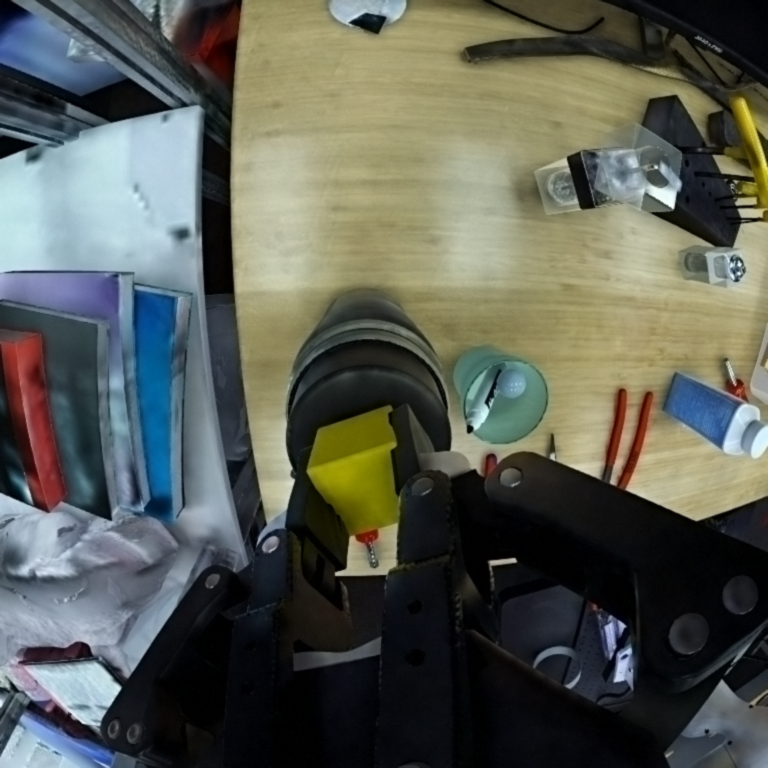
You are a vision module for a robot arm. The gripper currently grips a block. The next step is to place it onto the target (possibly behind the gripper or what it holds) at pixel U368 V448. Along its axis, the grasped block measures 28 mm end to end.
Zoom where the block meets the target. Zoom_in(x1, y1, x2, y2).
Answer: zoom_in(190, 270, 520, 600)
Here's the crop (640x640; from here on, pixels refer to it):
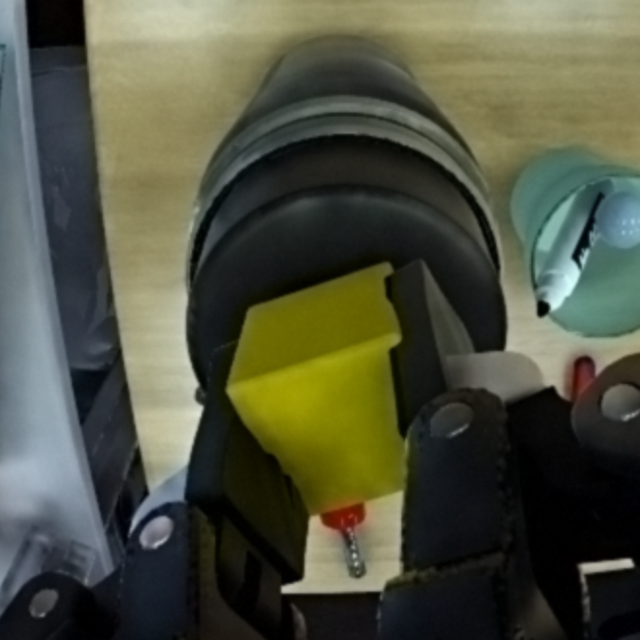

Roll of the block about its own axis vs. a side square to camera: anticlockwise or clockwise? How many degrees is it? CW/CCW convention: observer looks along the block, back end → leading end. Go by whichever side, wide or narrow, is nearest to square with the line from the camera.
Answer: Anticlockwise, 20 deg

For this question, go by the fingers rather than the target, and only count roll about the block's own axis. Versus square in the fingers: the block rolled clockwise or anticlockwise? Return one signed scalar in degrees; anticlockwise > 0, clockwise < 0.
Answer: -6

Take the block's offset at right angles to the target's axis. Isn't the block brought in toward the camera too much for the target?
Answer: Yes
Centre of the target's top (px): [347, 347]
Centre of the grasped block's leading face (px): [345, 346]
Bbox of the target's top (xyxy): [188, 193, 504, 473]
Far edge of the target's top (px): [350, 473]
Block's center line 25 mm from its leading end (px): [347, 424]
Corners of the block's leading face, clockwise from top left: [246, 306], [388, 255], [438, 383], [306, 427]
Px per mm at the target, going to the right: 5.2
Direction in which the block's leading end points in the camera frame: [-0.05, -0.32, 0.95]
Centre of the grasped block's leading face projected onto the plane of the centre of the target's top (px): [344, 322]
